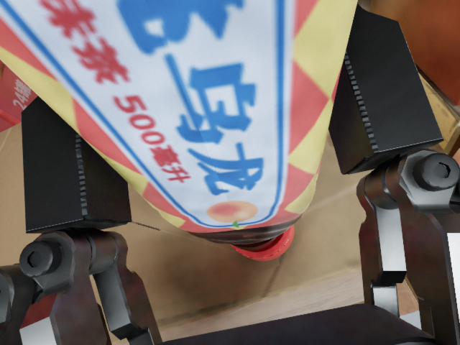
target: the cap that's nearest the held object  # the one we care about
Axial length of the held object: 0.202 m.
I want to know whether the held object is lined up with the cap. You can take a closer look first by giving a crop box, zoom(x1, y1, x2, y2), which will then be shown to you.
zoom(80, 30, 360, 310)
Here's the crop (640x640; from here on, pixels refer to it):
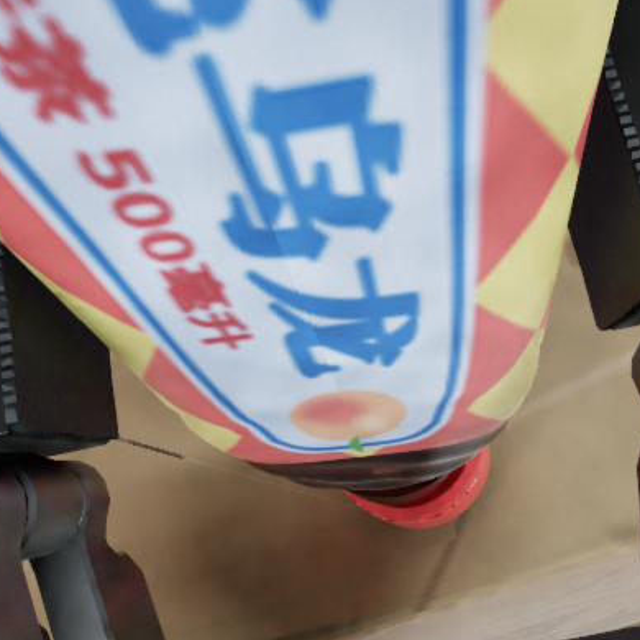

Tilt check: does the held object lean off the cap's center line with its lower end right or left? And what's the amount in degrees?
10 deg left

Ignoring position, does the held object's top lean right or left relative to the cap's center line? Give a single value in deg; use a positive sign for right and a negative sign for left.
10

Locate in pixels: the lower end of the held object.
(390, 436)

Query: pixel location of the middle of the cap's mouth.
(403, 439)

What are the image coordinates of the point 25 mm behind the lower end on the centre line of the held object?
(378, 395)

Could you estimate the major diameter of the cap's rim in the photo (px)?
136

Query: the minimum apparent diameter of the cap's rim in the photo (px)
127

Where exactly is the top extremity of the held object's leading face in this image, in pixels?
(388, 375)

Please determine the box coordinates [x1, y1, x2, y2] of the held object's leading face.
[324, 375, 459, 504]

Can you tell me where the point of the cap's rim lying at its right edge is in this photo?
(471, 432)

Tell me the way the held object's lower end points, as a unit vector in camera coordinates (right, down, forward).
[0.16, 0.50, 0.85]

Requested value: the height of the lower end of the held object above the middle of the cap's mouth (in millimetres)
4.8

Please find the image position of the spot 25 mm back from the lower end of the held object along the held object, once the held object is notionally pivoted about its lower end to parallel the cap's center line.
(358, 403)

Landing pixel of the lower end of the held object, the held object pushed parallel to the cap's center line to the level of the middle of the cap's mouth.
(395, 442)

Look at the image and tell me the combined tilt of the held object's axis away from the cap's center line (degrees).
11

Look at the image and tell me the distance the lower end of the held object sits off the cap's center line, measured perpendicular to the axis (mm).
2.2
